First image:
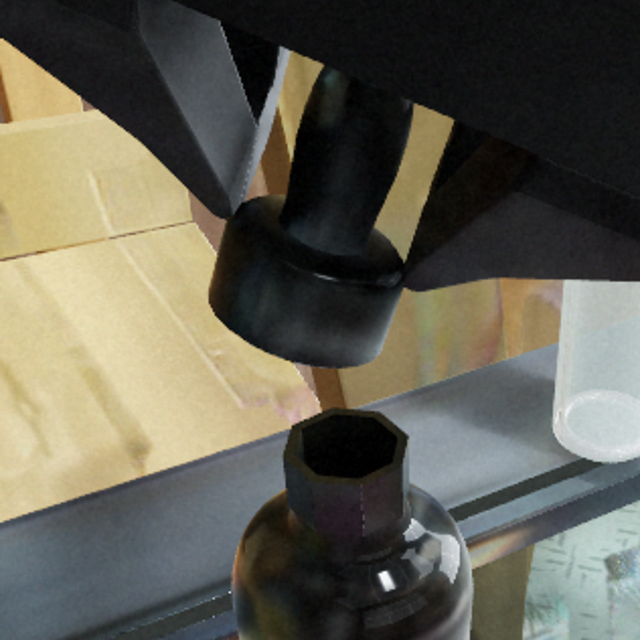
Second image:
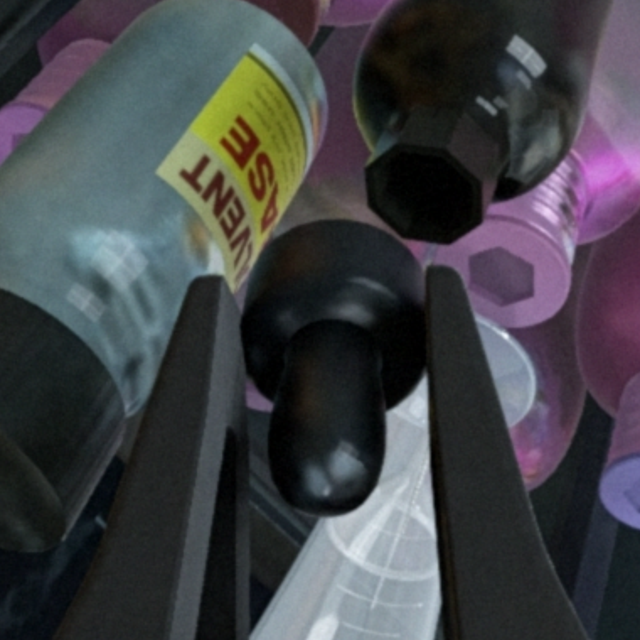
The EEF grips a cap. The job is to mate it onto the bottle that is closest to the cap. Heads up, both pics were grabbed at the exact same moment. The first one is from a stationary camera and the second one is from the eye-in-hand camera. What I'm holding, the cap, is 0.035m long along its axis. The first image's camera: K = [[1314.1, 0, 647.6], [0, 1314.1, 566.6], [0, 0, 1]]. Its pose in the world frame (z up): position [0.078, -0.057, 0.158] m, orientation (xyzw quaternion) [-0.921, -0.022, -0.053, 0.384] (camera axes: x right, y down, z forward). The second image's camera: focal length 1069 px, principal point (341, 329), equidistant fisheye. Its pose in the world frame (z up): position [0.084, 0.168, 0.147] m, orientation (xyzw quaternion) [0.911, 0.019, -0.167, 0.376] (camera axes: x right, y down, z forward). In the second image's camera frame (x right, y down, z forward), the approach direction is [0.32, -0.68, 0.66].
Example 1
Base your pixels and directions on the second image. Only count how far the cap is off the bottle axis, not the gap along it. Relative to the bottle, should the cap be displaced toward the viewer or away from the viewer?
Toward the viewer
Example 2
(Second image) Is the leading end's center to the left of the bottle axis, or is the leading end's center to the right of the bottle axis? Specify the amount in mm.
left, 4.5 mm
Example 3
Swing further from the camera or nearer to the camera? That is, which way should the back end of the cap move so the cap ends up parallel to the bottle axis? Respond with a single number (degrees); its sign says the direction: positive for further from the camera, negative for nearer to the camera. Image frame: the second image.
+15
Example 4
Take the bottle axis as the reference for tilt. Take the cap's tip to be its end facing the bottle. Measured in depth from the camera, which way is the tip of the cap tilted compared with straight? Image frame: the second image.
Away from the camera
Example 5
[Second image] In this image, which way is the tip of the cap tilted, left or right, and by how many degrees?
Left, 12 degrees
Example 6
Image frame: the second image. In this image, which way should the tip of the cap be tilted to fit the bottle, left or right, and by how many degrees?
Right, 12 degrees
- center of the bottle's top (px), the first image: (346, 445)
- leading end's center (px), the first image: (295, 324)
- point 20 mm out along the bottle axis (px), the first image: (339, 323)
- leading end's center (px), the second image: (338, 293)
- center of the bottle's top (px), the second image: (423, 195)
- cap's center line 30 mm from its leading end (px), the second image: (325, 461)
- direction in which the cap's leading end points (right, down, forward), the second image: [0.04, -0.58, 0.82]
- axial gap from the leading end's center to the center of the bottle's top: 19.9 mm
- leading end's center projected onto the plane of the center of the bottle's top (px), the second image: (385, 196)
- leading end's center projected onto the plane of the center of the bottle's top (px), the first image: (306, 446)
